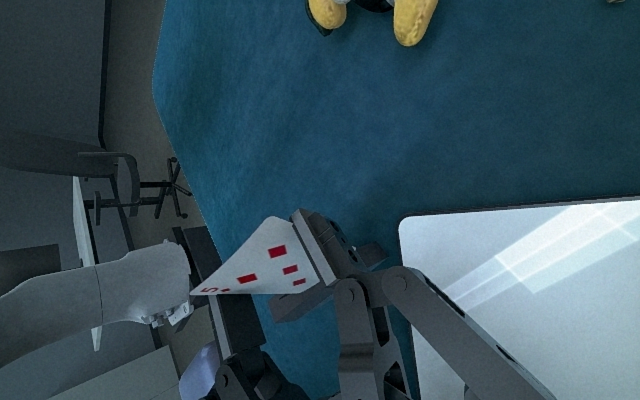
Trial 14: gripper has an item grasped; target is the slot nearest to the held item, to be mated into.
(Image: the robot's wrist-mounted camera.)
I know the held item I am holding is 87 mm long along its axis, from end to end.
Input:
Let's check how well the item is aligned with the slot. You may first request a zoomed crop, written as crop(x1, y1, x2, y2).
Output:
crop(180, 90, 490, 400)
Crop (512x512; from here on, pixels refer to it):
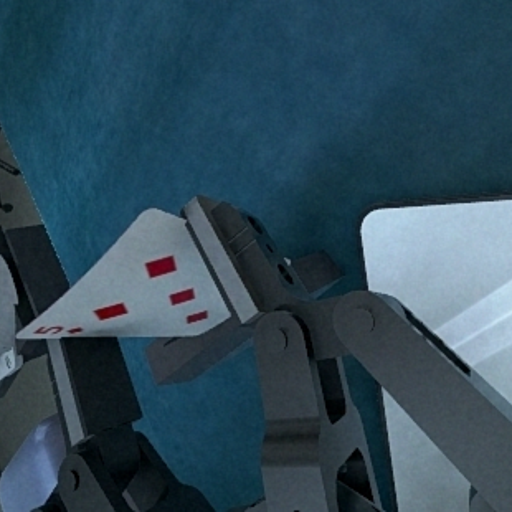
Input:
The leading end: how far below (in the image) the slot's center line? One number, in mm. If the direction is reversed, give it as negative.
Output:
-7.3
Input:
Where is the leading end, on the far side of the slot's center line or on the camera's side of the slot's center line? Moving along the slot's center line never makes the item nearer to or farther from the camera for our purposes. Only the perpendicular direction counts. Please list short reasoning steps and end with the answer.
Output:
Leading end at [244, 302], slot at [207, 315]
Gap along the axis ≈ 6.9 mm
Pushed straight in, it lands at [252, 303]
Its miss has a component of 43.6 px towards the camera
Scale that way ≈ 1.9 px/mm
Offset = 43.6 / 1.9 = 22.9 mm
Answer: Camera's side
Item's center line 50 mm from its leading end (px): [168, 291]
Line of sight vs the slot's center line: 34°
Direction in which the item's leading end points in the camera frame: [0.52, 0.31, 0.80]
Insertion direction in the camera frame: [0.51, 0.31, 0.80]
